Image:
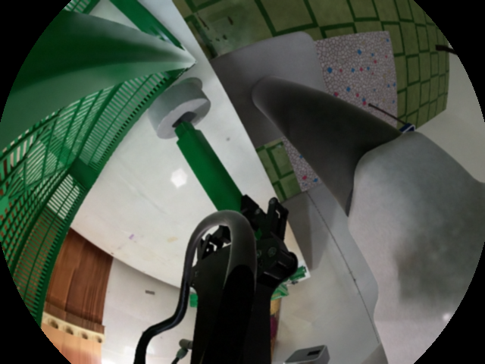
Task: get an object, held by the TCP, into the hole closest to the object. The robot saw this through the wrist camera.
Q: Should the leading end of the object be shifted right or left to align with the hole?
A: Right
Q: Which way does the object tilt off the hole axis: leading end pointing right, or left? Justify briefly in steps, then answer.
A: Leading end at (182, 126)
50 mm back along its center line: (206, 166)
If it were straight, that would be at (208, 165)
The difference has a component of 1.4 px left
At about 1.03 px/mm, that's 1.4 / 1.03 = 1.4 mm
Its rear end leans asin(1.4 / 50) = 2° that way, so its leading end points right
Answer: Right
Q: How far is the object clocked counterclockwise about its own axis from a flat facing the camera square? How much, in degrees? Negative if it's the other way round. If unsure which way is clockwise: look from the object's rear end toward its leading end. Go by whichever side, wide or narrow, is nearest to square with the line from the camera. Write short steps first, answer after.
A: Across its leading end, its midline runs from (177, 131) to (187, 121)
Square to the camera, that would run from (176, 130) to (189, 122)
So it's rolled about 29° counterclockwise
Answer: +29
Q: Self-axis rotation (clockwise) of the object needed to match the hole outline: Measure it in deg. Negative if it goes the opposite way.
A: +3
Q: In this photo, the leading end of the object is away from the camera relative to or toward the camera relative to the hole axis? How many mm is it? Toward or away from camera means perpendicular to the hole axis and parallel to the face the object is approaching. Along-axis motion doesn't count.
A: Hard to tell from this view: somewhere between 1.0 mm away and 12.0 mm away. A closer look or another angle would help.
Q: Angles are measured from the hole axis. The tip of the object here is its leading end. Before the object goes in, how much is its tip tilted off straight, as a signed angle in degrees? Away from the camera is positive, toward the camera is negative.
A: +5°
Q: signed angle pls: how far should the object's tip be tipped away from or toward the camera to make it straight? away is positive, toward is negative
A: -5°
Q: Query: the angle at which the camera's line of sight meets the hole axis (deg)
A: 66
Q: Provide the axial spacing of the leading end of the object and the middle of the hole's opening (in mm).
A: 2.0
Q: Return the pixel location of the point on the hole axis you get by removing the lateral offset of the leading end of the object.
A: (185, 121)
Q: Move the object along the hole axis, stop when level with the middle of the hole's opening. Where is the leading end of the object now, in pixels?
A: (181, 125)
